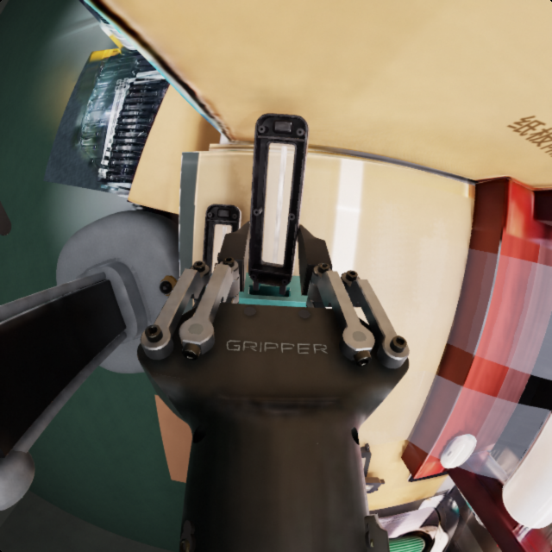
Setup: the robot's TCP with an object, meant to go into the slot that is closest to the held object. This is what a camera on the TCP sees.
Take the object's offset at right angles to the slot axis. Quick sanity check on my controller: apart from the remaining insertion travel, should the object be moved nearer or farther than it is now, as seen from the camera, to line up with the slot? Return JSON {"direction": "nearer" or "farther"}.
{"direction": "farther"}
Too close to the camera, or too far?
Too close.
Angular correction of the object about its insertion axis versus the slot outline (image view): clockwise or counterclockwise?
counterclockwise
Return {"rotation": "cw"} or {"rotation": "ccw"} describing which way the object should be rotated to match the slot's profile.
{"rotation": "ccw"}
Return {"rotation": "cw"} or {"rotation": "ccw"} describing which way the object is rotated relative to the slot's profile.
{"rotation": "cw"}
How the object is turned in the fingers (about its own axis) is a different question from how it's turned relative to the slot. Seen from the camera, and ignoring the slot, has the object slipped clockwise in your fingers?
Yes
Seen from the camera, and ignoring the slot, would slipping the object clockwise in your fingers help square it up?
No
